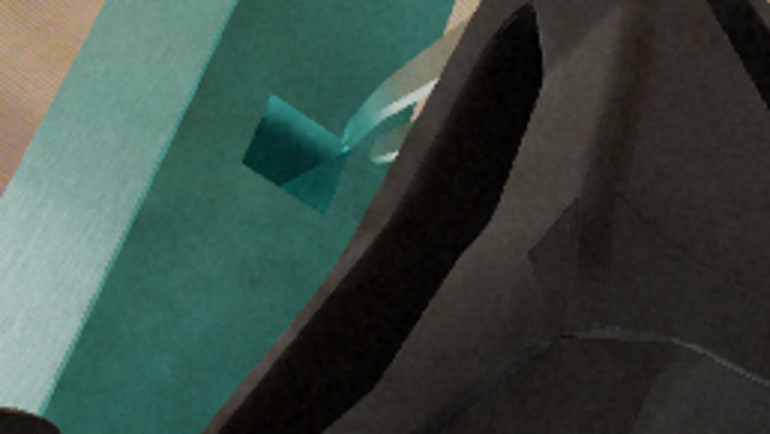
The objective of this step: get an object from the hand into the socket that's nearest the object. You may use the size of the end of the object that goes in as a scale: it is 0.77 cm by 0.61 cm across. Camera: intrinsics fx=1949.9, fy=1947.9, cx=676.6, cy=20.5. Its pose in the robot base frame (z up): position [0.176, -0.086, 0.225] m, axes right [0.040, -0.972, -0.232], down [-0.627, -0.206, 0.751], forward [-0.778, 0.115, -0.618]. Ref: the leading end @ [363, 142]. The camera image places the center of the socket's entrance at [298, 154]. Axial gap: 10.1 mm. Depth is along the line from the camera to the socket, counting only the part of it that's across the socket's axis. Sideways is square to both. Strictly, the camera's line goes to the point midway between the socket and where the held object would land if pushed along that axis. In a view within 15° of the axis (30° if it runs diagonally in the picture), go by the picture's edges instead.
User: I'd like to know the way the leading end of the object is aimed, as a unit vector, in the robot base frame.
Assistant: [-0.78, 0.62, -0.01]
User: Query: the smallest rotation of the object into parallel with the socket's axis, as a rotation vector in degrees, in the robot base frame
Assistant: [1, 1, -2]
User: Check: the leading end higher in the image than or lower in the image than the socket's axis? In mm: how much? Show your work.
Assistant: Leading end at [363, 142], socket at [298, 154]
Gap along the axis ≈ 10.1 mm
Pushed straight in, it lands at [306, 173]
Its miss has a component of 20.1 px down in the image
Scale that way ≈ 10.08 px/mm
Offset = 20.1 / 10.08 = 2.0 mm
Answer: Lower, 2.0 mm
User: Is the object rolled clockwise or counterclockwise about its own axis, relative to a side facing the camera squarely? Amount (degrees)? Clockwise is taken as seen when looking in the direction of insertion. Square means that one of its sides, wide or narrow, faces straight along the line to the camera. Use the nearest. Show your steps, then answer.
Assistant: Across its leading end, its midline runs from [342, 131] to [383, 153]
Square to the camera, that would run from [350, 121] to [376, 163]
So it's rolled about 36° counterclockwise
Answer: Counterclockwise, 36°
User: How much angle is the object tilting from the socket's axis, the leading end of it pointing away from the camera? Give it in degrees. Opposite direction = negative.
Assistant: 2
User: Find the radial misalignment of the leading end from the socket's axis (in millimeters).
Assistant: 2.0 mm
